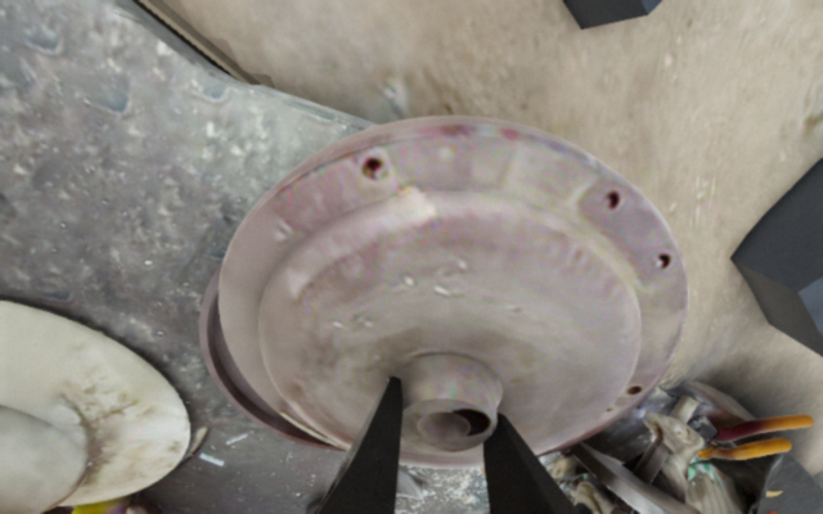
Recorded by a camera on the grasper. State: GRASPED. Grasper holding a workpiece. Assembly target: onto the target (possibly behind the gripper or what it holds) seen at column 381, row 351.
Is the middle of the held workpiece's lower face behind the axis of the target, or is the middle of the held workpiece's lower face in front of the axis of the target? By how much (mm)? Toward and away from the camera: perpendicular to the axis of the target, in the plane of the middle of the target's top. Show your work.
Leading end at (440, 330), target at (381, 351)
Gap along the axis ≈ 25.0 mm
Pushed straight on, it lands at (432, 301)
Its miss has a component of 40.6 px toward the viewer
Scale that way ≈ 1.31 px/mm
Offset = 40.6 / 1.31 = 31.0 mm
Final answer: 31.0 mm in front
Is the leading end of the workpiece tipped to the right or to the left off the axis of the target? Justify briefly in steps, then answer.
Leading end at (440, 330)
50 mm back along its center line: (443, 427)
If it were straight, that would be at (467, 420)
The difference has a component of 24.1 px to the left
At about 2.67 px/mm, that's 24.1 / 2.67 = 9.0 mm
Its tail end leans asin(9.0 / 50) = 10° that way, so its leading end points to the right
Final answer: Right
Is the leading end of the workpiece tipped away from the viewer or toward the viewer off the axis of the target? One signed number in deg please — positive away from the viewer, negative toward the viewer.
-3
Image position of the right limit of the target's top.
(542, 323)
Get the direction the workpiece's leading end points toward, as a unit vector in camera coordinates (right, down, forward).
[0.05, -0.54, 0.84]
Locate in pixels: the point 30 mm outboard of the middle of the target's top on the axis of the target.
(384, 392)
